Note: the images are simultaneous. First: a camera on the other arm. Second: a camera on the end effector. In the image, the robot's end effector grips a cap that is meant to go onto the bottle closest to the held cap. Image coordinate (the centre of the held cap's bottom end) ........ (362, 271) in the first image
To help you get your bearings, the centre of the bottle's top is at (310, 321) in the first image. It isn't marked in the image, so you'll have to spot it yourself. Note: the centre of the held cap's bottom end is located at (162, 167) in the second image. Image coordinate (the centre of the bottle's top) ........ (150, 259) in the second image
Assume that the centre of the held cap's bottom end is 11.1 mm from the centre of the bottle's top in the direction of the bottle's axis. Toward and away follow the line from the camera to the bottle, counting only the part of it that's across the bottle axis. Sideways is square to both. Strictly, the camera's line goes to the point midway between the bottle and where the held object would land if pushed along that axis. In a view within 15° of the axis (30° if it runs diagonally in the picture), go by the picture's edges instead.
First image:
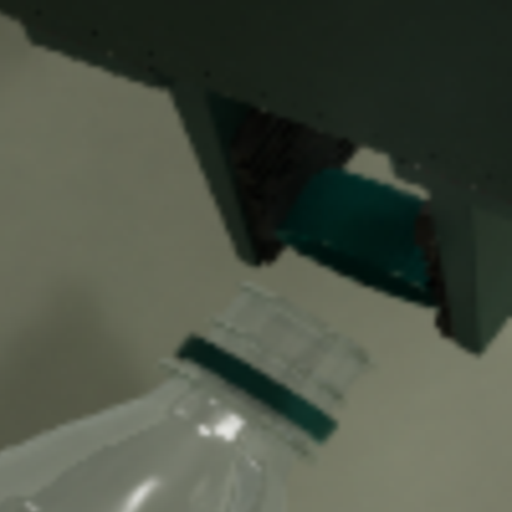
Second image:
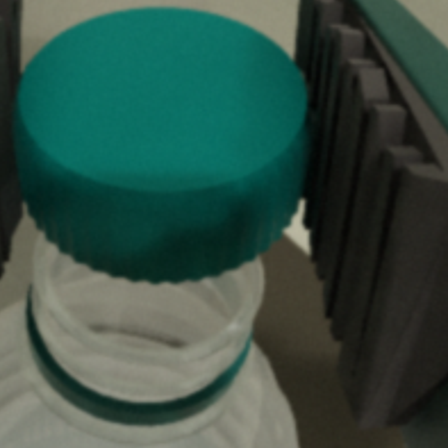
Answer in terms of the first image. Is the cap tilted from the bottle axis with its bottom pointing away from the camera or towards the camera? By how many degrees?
2 degrees towards
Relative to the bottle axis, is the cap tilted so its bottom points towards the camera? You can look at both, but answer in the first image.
yes
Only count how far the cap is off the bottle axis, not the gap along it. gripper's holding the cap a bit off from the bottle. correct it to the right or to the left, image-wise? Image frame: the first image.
to the left
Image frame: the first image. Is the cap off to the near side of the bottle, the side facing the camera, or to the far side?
far
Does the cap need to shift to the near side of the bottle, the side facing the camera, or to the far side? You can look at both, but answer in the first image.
near
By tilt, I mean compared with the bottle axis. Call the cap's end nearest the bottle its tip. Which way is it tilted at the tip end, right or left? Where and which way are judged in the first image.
right
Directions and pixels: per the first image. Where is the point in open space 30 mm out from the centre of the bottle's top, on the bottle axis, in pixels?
(435, 166)
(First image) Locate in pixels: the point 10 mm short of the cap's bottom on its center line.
(397, 216)
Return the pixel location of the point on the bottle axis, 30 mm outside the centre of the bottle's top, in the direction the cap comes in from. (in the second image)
(190, 57)
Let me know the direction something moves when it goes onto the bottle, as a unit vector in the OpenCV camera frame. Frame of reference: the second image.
[-0.17, 0.80, 0.57]
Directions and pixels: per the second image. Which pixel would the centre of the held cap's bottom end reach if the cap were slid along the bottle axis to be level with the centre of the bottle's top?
(150, 230)
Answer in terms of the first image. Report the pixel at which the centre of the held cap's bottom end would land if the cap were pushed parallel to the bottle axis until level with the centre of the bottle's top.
(316, 328)
